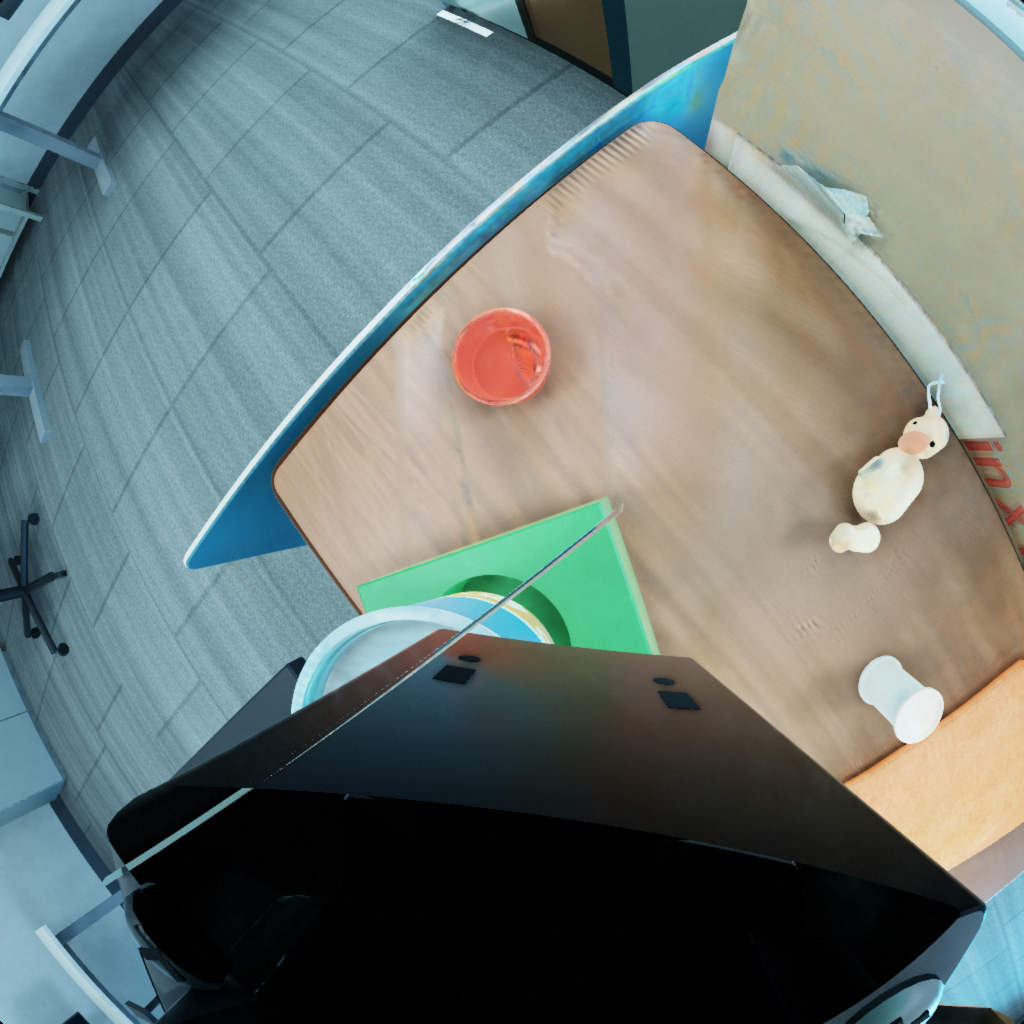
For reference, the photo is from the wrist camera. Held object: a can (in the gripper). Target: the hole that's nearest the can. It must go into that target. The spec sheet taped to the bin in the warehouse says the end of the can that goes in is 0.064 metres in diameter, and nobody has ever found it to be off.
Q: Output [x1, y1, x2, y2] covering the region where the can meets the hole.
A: [330, 480, 630, 780]
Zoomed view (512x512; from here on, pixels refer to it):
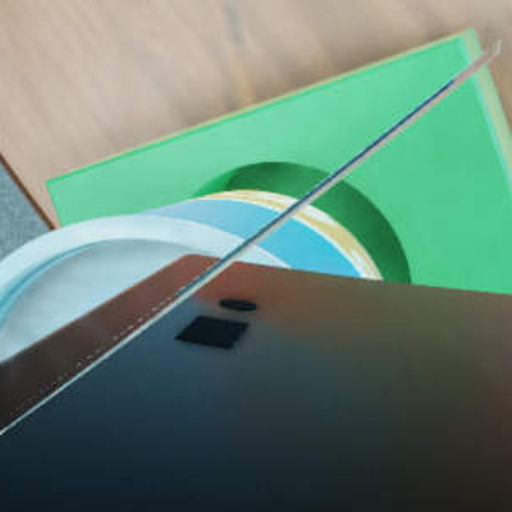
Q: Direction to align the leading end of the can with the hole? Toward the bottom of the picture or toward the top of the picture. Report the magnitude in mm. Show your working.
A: Leading end at (248, 333), hole at (282, 288)
Gap along the axis ≈ 27.9 mm
Pushed straight in, it lands at (282, 292)
Its miss has a component of 3.7 px toward the bottom of the picture
Scale that way ≈ 3.71 px/mm
Offset = 3.7 / 3.71 = 1.0 mm
Final answer: up, 1.0 mm
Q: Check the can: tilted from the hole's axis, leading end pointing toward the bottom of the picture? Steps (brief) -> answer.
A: Leading end at (248, 333)
10 mm back along its center line: (240, 343)
If it were straight, that would be at (234, 351)
The difference has a component of 7.6 px toward the top of the picture
At about 4.29 px/mm, that's 7.6 / 4.29 = 1.8 mm
Its rear end leans asin(1.8 / 10) = 10° that way, so its leading end points toward the bottom of the picture
Final answer: yes
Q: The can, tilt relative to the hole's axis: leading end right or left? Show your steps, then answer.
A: Leading end at (248, 333)
10 mm back along its center line: (240, 343)
If it were straight, that would be at (234, 351)
The difference has a component of 6.1 px right
At about 4.57 px/mm, that's 6.1 / 4.57 = 1.3 mm
Its rear end leans asin(1.3 / 10) = 7° that way, so its leading end points left
Final answer: left
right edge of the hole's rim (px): (412, 298)
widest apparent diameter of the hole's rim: 257 px
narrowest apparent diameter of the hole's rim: 231 px
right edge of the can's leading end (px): (394, 342)
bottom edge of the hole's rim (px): (283, 402)
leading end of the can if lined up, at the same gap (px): (248, 329)
